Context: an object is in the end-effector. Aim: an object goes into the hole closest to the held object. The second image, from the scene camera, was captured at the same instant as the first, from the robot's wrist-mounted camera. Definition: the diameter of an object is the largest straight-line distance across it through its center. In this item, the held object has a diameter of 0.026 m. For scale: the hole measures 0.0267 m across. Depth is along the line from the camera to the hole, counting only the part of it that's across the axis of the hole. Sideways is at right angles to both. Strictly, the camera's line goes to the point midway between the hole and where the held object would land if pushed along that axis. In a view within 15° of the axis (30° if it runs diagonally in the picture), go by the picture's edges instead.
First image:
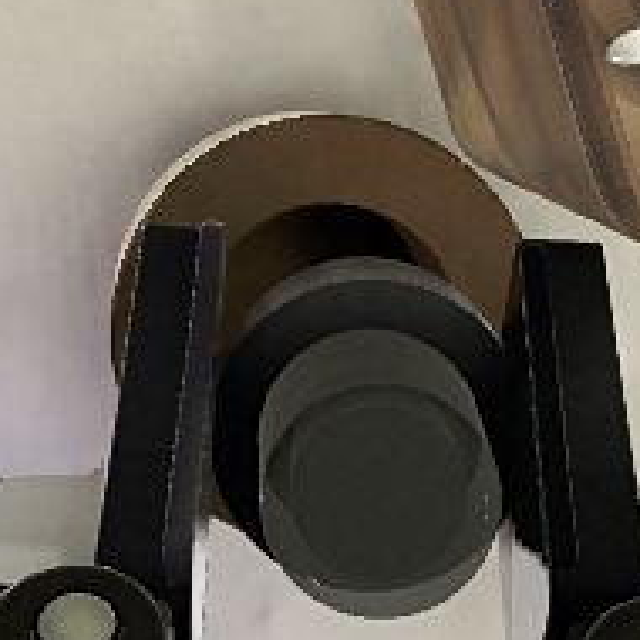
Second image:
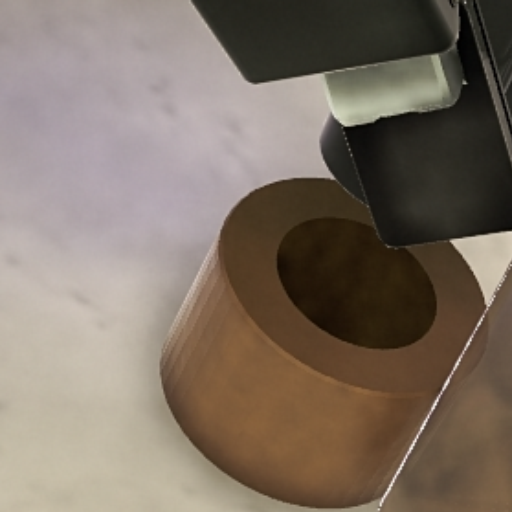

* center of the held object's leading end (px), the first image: (363, 398)
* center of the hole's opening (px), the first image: (329, 332)
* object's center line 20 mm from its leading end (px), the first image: (370, 445)
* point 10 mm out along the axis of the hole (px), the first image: (339, 345)
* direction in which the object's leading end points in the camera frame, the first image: [0.01, -0.06, 1.00]
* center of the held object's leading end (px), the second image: (400, 168)
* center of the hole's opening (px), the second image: (357, 282)
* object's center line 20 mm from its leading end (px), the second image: (452, 61)
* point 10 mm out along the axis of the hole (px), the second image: (382, 238)
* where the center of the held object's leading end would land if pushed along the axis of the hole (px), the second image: (339, 278)
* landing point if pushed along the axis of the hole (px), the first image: (335, 361)
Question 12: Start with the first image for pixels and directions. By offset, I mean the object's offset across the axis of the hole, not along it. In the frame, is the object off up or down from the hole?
down
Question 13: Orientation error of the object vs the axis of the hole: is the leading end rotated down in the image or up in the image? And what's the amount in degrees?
1 degree up
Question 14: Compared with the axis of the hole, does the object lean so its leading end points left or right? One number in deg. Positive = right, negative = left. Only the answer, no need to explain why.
5
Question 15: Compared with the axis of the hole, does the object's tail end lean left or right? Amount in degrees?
5 degrees left
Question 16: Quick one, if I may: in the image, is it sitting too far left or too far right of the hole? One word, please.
right
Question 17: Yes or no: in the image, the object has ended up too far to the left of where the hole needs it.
No
